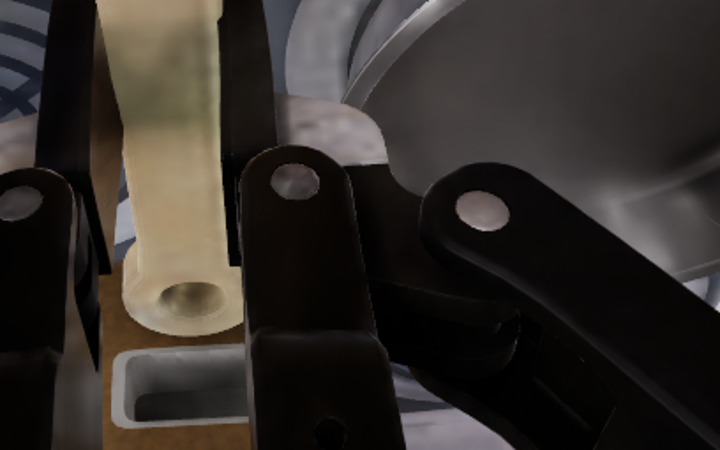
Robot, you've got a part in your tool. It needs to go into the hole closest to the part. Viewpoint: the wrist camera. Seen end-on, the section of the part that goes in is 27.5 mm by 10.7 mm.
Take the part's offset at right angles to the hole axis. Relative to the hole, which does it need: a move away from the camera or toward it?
toward

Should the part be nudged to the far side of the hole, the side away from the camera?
No

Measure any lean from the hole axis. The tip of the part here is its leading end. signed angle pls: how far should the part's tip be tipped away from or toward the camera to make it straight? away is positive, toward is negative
+3.4°

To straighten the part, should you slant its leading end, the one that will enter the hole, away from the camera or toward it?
away
